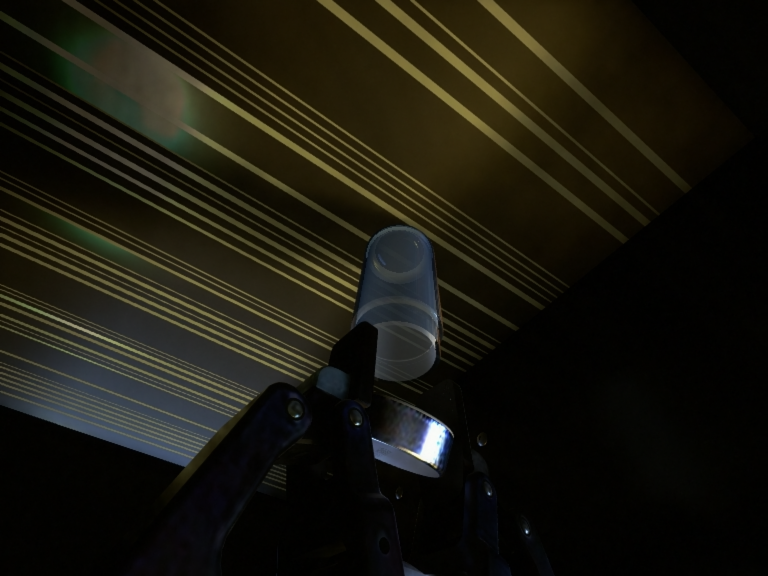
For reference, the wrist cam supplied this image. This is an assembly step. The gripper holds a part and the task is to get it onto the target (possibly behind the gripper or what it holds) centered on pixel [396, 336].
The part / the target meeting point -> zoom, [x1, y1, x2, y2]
[280, 270, 550, 540]
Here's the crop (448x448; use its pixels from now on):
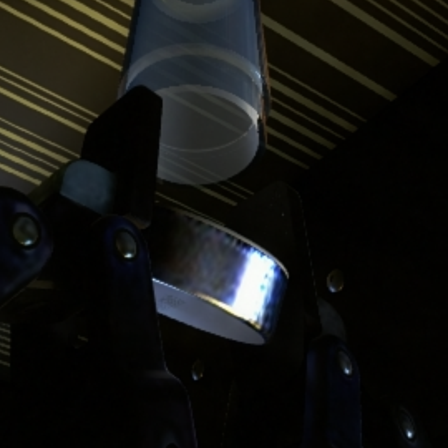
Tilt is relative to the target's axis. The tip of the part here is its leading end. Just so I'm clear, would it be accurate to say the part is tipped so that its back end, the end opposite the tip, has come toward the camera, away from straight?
No
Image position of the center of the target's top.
(193, 109)
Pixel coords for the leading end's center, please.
(190, 241)
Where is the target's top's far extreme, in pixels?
(191, 161)
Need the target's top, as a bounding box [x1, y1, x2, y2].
[119, 50, 268, 160]
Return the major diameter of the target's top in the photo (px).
150 px
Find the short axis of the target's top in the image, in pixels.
109 px
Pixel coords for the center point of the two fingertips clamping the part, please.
(197, 152)
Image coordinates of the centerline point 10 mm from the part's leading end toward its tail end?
(174, 286)
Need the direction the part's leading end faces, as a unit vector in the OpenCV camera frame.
[0.36, -0.79, 0.50]
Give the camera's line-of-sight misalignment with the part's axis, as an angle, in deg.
77 deg
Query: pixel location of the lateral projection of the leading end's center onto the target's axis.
(188, 241)
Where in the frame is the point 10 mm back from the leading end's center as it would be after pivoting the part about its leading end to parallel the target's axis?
(189, 282)
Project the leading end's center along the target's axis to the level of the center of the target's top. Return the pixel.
(195, 109)
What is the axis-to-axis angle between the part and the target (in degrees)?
28 deg
